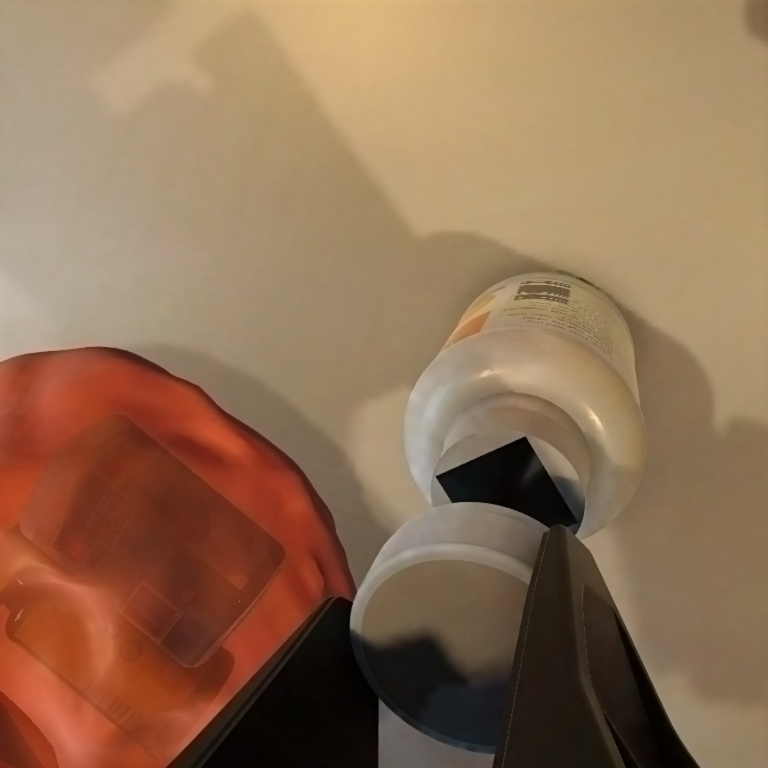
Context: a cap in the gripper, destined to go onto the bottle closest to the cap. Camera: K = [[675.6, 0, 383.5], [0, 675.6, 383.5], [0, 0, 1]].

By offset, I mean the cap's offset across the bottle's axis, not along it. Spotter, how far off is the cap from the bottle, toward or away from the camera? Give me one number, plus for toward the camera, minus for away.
-6.2 mm
